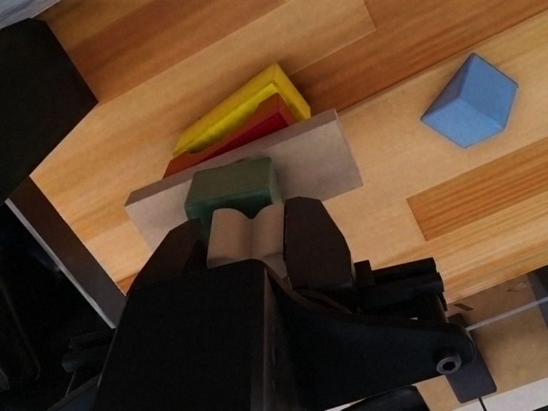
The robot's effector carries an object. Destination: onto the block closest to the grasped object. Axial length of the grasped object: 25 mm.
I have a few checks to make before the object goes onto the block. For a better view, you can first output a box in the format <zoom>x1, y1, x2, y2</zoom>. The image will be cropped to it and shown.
<zoom>140, 160, 350, 370</zoom>
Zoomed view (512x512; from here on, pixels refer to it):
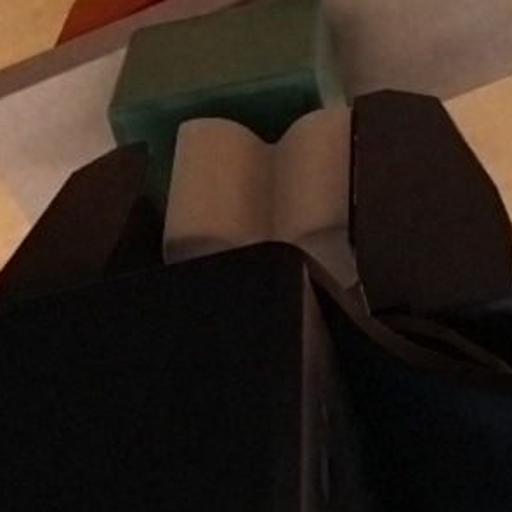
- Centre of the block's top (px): (231, 182)
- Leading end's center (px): (277, 185)
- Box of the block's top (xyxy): [102, 72, 353, 284]
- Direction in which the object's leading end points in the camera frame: [-0.01, -0.55, 0.84]
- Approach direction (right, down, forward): [0.01, -0.46, 0.89]
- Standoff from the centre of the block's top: 0.49 cm
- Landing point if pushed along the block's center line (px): (278, 166)
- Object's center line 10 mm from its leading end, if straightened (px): (274, 225)
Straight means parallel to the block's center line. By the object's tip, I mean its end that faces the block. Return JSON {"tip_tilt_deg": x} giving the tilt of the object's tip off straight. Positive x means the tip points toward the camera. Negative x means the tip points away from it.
{"tip_tilt_deg": 5}
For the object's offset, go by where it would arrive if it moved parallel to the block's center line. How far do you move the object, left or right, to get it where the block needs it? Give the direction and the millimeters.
6.3 mm left
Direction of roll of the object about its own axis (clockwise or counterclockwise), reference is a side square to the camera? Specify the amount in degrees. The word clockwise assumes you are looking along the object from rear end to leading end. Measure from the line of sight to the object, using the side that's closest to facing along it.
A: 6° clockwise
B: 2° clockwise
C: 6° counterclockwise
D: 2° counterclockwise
C
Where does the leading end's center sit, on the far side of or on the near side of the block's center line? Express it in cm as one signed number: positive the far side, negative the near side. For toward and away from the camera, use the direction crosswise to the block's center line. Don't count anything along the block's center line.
-0.33
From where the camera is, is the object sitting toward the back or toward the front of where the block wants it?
front
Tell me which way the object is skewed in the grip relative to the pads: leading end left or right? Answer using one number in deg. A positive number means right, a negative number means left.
0
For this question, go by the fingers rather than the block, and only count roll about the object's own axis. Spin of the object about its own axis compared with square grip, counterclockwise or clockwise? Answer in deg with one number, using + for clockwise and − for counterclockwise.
12
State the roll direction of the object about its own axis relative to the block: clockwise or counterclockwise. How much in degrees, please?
8° clockwise
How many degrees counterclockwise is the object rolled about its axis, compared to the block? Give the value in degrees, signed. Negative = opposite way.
-8
